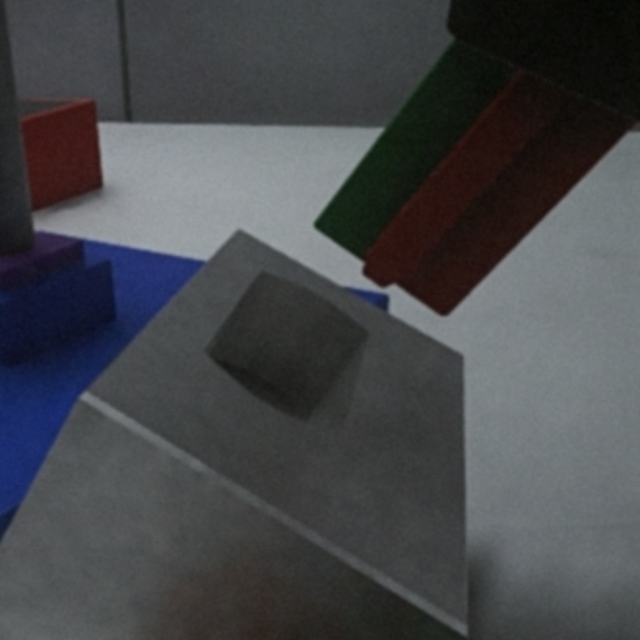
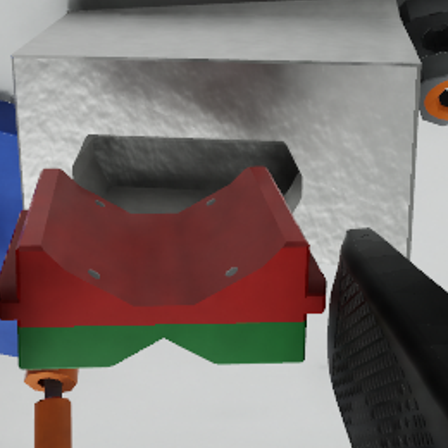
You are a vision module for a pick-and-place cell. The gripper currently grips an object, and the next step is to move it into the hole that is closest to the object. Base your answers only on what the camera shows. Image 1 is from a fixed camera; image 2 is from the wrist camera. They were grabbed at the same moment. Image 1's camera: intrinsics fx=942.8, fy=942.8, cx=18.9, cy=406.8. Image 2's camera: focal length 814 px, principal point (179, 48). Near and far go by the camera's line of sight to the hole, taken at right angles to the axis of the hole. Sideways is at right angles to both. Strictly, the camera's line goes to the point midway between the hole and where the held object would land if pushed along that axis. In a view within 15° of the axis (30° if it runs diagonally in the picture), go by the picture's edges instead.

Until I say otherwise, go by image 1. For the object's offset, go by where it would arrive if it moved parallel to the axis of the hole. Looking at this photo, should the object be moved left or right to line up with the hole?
It should be moved left.
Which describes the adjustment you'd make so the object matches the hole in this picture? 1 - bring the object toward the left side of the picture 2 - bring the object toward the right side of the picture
1
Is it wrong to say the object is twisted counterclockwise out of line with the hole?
Yes
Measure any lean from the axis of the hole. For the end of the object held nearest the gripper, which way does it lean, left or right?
right
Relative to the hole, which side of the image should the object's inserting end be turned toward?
Right
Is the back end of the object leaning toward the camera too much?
Yes
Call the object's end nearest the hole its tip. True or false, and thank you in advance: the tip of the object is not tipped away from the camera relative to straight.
False
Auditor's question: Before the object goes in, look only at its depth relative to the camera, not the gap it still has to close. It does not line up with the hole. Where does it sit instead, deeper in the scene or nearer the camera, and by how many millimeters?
Deeper in the scene, 2.4 mm
